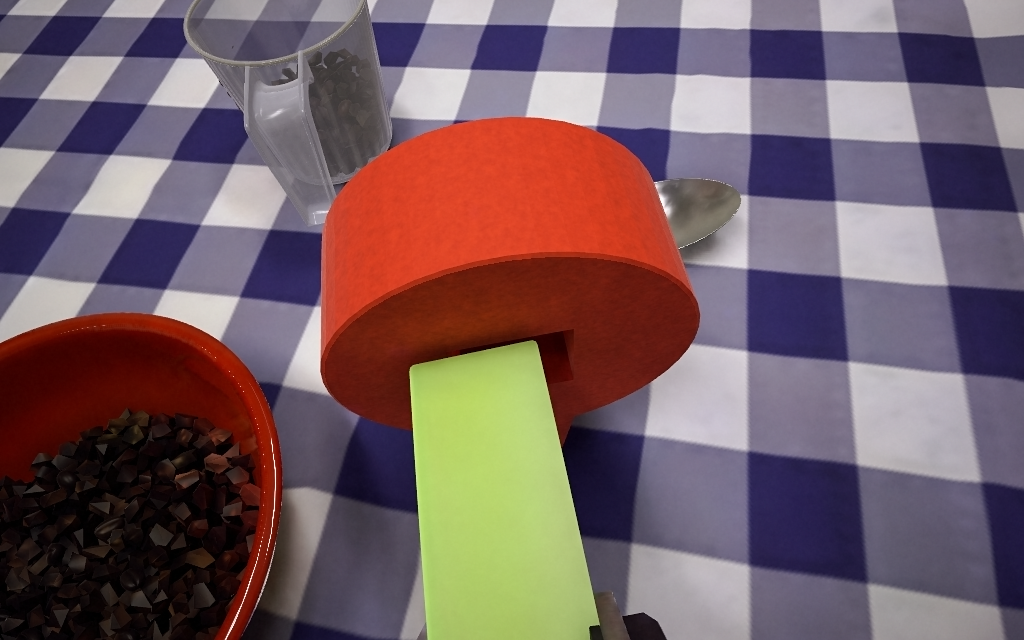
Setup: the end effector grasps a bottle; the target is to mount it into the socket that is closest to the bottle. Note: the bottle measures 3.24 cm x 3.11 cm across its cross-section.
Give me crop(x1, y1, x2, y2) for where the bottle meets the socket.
crop(240, 210, 670, 640)
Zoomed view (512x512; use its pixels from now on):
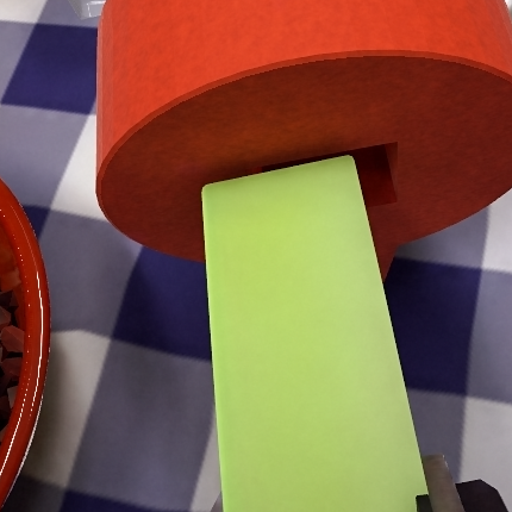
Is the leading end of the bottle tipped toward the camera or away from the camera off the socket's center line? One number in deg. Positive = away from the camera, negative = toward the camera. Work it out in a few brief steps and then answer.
If it were straight, the bottle would be seen about 65° from end-on
It's seen about 60° from end-on
Its back end leans 65 - 60 = 5° toward the camera, so its leading end points away from the camera
Answer: 5
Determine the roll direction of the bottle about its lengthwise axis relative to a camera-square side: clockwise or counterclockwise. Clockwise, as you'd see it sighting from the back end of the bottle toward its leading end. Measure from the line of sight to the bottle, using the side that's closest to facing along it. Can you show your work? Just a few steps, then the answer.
Across its leading end, its midline runs from [221, 213] to [355, 186]
Square to the camera, that would run from [220, 210] to [356, 189]
So it's rolled about 5° counterclockwise
Answer: counterclockwise
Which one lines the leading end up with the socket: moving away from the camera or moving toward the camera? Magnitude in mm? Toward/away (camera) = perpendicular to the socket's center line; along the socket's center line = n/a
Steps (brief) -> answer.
Leading end at [288, 199], socket at [327, 187]
Gap along the axis ≈ 3.1 mm
Pushed straight in, it lands at [286, 187]
Its miss has a component of 5.7 px toward the camera
Scale that way ≈ 1.89 px/mm
Offset = 5.7 / 1.89 = 3.0 mm
Answer: 3.0 mm away
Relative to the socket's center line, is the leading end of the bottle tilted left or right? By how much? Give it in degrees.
1° left
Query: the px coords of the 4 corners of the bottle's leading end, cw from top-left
[203, 179], [349, 149], [360, 217], [235, 242]
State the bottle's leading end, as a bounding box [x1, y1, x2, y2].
[203, 149, 360, 242]
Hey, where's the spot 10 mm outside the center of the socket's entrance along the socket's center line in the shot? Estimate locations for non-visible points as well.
[334, 226]
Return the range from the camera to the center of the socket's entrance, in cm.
16.5 cm
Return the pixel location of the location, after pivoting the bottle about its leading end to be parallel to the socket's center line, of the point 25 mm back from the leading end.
[303, 308]
